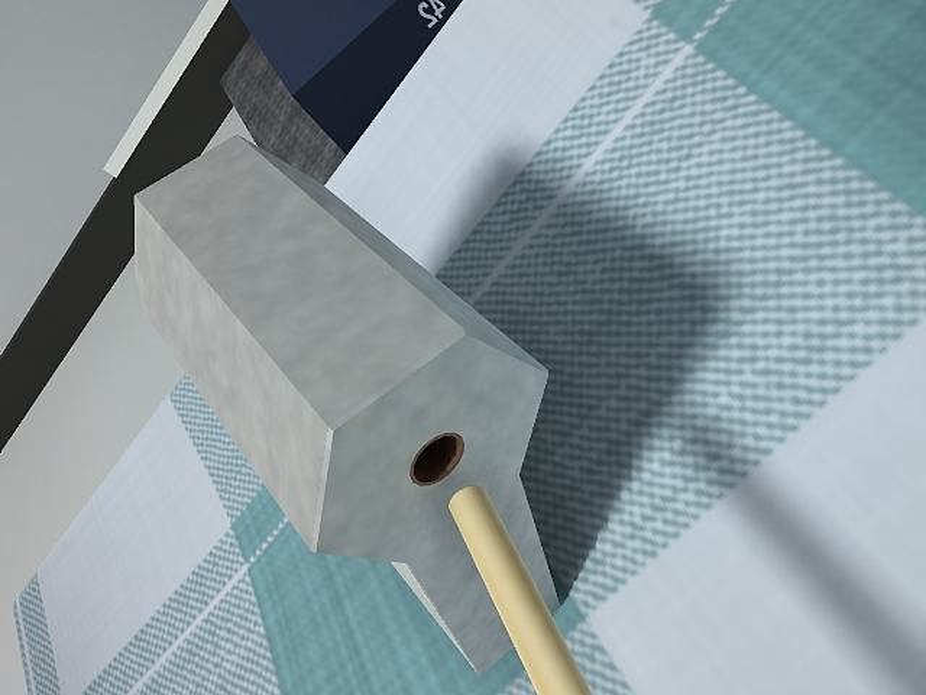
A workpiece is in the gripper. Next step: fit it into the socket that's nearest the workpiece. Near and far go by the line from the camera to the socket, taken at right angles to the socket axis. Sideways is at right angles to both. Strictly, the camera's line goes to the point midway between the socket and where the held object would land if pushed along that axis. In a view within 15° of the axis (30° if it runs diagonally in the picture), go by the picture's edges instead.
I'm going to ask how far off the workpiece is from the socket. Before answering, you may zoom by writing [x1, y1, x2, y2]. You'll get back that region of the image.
[320, 360, 610, 650]
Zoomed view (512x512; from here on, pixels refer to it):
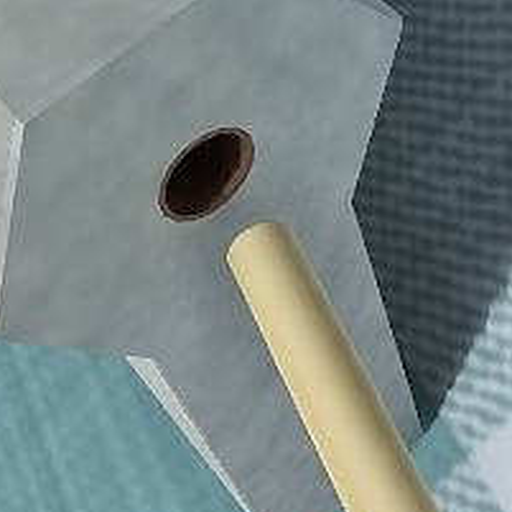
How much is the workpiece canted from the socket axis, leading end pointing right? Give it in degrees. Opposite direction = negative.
14
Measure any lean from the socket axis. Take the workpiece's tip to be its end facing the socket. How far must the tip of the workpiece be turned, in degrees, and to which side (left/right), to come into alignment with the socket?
14 degrees, left
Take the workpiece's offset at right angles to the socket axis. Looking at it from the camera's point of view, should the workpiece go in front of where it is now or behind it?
front
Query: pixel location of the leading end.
(257, 240)
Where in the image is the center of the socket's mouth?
(207, 175)
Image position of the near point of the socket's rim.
(186, 152)
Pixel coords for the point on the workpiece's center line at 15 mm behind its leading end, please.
(350, 426)
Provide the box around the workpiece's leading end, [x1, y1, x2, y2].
[224, 216, 291, 264]
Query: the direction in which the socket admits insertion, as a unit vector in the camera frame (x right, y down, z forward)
[-0.58, -0.51, 0.63]
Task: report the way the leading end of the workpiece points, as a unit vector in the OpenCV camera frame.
[-0.38, -0.64, 0.67]
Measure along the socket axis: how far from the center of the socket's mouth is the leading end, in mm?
3.0 mm
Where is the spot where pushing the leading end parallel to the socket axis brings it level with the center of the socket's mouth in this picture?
(232, 213)
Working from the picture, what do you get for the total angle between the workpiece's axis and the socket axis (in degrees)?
14 degrees
